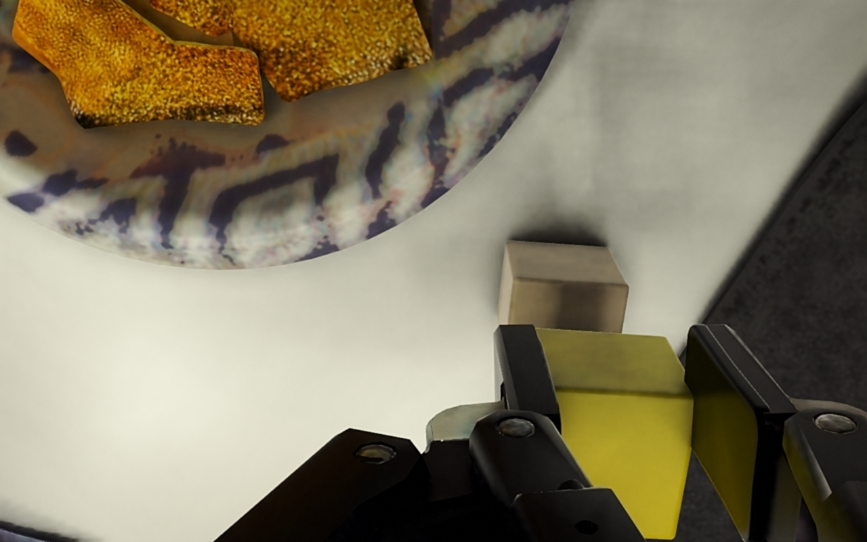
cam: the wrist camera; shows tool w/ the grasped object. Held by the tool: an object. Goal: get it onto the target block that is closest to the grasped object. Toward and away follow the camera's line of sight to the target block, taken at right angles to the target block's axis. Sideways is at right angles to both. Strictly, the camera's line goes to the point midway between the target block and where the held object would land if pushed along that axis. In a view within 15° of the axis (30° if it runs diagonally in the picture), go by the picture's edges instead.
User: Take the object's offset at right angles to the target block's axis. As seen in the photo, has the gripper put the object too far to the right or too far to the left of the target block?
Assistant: It has put it too far to the left.
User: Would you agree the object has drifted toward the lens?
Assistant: No
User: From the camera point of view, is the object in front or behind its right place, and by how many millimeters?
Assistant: Behind, 3.4 mm
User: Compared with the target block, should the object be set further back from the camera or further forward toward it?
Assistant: Further forward
